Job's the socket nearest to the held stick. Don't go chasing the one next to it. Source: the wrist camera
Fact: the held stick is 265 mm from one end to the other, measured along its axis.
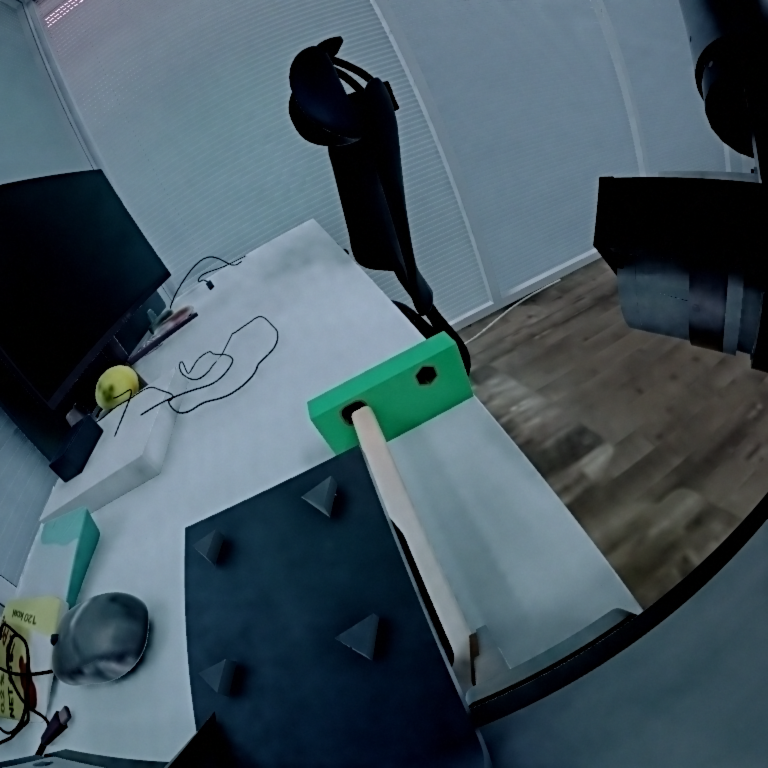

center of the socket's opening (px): (355, 413)
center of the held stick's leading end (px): (362, 415)
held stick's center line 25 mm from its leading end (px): (372, 441)
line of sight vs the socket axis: 36°
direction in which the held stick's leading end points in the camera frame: [-0.26, -0.50, 0.83]
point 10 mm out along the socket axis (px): (358, 422)
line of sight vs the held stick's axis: 37°
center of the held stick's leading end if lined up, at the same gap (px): (355, 414)
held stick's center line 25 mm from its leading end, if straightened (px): (372, 440)
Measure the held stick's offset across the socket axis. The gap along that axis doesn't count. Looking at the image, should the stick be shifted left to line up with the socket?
Yes
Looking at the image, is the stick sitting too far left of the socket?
No
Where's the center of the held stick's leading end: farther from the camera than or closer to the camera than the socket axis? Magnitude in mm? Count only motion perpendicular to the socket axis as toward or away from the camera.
3 mm farther
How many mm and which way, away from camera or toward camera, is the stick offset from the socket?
3 mm away from the camera.
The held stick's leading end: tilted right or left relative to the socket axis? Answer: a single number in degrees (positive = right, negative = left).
0
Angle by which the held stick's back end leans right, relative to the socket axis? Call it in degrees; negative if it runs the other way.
0
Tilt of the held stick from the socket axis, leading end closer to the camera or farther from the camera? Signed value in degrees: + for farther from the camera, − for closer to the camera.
-1
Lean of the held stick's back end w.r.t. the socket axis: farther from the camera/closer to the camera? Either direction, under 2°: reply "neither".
neither
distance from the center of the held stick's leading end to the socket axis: 5 mm
